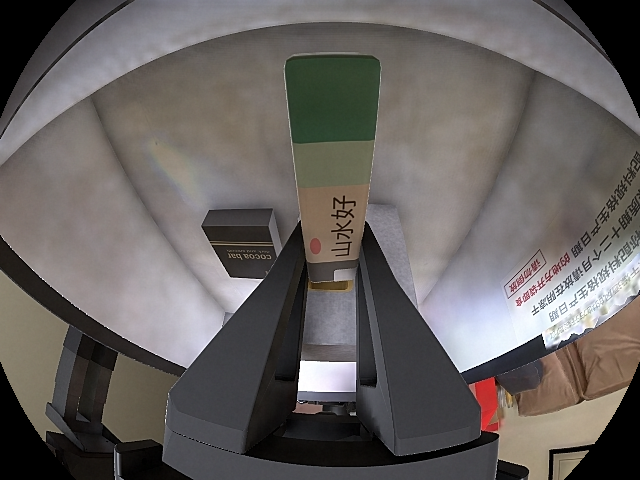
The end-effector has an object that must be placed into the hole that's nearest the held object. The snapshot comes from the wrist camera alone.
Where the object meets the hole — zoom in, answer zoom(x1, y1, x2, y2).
zoom(210, 110, 450, 350)
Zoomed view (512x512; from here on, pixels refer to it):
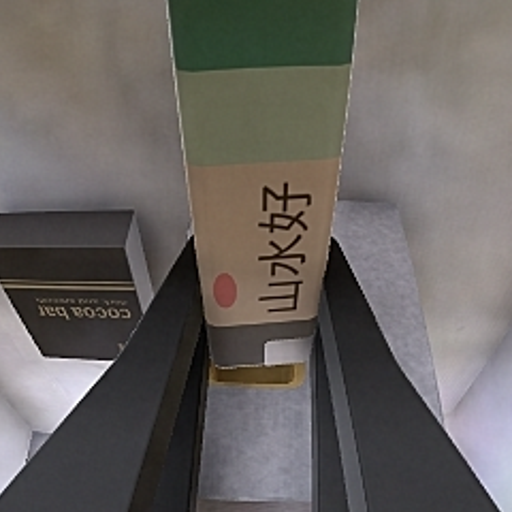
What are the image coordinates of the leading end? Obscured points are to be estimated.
x=260, y=349
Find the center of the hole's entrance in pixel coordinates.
x=252, y=362
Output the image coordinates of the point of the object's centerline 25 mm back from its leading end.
x=261, y=268
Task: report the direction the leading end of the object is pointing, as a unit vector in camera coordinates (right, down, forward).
[0.03, 0.65, 0.76]
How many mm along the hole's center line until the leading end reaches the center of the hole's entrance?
17.0 mm
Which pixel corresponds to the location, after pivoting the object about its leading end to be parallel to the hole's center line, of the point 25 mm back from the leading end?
x=262, y=269
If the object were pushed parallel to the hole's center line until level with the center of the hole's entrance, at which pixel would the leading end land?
x=259, y=387
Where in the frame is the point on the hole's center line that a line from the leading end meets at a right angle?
x=252, y=322
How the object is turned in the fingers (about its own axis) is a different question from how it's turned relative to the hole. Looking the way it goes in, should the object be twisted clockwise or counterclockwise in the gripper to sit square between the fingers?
It should be twisted clockwise in the gripper.
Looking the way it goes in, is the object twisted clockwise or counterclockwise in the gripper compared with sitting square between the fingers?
It's twisted counterclockwise in the gripper.
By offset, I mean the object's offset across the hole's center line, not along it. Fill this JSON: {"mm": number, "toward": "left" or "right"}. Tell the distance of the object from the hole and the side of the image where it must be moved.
{"mm": 1.8, "toward": "left"}
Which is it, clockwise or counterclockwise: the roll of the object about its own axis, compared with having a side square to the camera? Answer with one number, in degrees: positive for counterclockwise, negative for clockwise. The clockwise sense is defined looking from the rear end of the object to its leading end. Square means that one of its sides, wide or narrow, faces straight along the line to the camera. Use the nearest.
6.7
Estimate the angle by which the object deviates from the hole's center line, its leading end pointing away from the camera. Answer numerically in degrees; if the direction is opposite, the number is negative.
-0.4
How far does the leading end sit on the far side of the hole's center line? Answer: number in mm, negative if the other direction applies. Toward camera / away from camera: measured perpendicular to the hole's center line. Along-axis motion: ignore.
-6.7
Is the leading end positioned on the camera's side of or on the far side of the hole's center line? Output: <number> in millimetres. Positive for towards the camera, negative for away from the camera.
6.7
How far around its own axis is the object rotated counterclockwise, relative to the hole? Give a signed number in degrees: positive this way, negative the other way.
6.7
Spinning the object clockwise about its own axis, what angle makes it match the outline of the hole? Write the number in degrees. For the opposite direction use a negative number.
6.7
